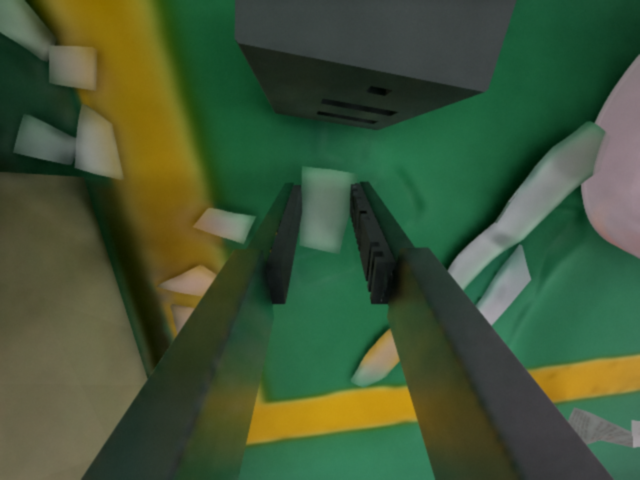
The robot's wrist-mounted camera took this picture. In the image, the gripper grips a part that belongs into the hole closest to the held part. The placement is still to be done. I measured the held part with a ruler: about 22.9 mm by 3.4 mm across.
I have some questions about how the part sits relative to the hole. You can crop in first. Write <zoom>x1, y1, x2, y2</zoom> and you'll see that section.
<zoom>240, 80, 450, 290</zoom>
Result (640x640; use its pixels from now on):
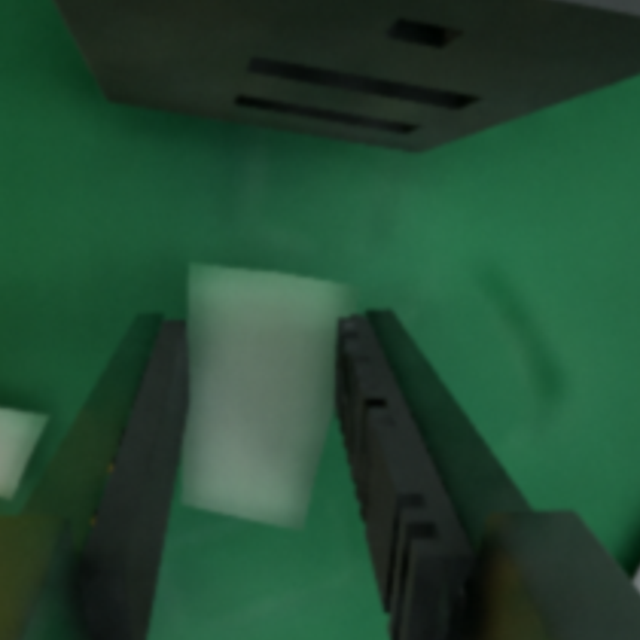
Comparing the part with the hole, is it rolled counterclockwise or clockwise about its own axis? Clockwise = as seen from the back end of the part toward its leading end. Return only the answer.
Counterclockwise
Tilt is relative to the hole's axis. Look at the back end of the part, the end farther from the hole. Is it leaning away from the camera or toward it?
Toward it
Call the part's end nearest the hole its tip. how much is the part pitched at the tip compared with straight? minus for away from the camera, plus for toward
-4°
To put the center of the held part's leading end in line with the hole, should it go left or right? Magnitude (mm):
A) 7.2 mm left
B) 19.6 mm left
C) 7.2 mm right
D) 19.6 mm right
C
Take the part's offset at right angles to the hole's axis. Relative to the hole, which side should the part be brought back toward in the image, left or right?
Right
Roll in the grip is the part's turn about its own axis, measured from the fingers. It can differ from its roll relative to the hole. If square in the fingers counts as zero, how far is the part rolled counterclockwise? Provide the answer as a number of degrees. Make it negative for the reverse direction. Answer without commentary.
5
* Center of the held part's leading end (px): (275, 272)
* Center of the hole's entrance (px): (361, 84)
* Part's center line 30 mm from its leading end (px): (243, 488)
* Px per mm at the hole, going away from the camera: 1.9
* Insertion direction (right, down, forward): [0.14, -0.94, -0.32]
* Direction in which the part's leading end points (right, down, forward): [0.14, -0.96, -0.25]
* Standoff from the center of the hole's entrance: 23.4 mm
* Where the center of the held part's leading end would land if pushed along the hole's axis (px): (303, 76)
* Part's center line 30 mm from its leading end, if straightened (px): (244, 484)
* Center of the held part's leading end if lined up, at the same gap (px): (328, 280)
